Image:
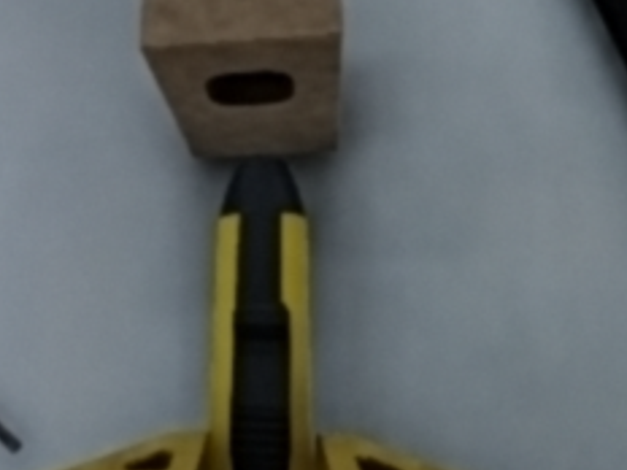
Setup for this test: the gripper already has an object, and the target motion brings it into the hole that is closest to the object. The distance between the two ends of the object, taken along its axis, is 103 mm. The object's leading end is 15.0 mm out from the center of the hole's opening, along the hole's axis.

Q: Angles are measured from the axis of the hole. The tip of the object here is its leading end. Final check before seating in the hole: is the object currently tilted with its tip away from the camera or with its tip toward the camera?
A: It is tilted with its tip 3° away from the camera.
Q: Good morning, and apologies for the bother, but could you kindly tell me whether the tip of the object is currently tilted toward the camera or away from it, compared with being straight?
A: Away
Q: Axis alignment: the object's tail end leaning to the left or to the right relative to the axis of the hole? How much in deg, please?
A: 1° left
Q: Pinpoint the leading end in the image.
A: x=263, y=167
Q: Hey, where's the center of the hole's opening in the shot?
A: x=250, y=89
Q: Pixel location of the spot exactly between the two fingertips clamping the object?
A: x=259, y=458
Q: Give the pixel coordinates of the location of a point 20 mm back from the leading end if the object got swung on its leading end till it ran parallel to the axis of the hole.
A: x=264, y=282
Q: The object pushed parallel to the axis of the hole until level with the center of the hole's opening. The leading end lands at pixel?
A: x=262, y=88
